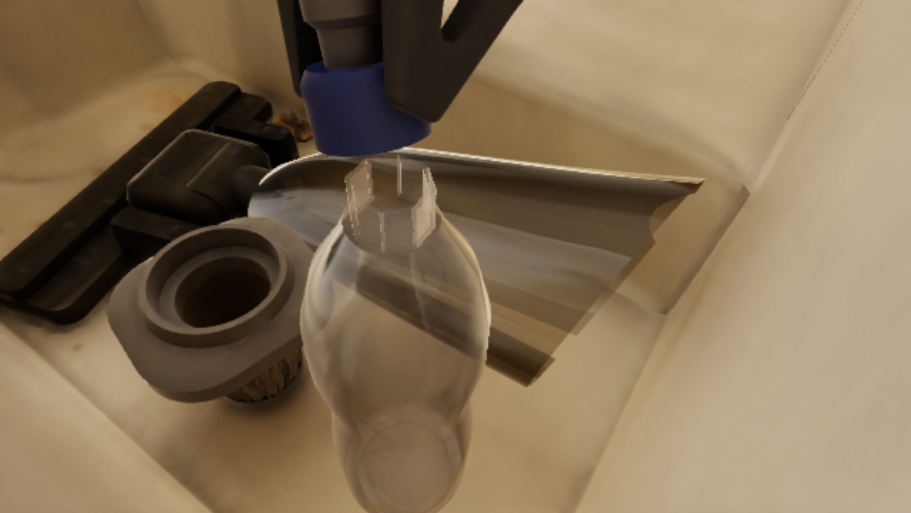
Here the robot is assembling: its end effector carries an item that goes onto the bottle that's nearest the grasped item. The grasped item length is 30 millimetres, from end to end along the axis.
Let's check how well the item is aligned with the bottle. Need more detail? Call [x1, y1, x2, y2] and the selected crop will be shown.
[200, 0, 530, 330]
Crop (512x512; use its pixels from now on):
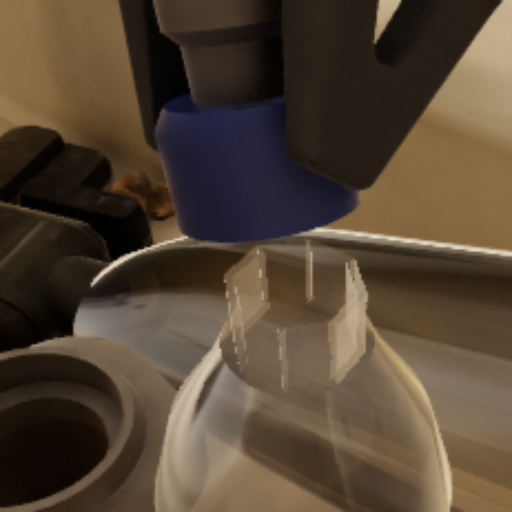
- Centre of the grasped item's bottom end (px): (270,209)
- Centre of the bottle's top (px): (295,283)
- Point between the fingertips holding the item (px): (253,172)
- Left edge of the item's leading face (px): (178,223)
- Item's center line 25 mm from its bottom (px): (232,20)
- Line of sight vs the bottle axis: 48°
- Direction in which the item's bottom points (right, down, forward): [0.11, 0.85, 0.51]
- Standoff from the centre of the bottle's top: 7.9 mm
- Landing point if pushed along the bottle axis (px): (273,252)
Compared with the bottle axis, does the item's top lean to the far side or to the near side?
Far side
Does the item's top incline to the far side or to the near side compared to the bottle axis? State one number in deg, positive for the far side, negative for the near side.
20
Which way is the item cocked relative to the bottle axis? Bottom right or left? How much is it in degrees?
Right, 7°
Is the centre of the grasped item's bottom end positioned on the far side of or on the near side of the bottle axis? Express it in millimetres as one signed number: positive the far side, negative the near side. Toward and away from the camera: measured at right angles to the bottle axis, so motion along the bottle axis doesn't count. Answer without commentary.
7.4
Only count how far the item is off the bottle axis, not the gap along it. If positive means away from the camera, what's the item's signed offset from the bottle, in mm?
+7.4 mm
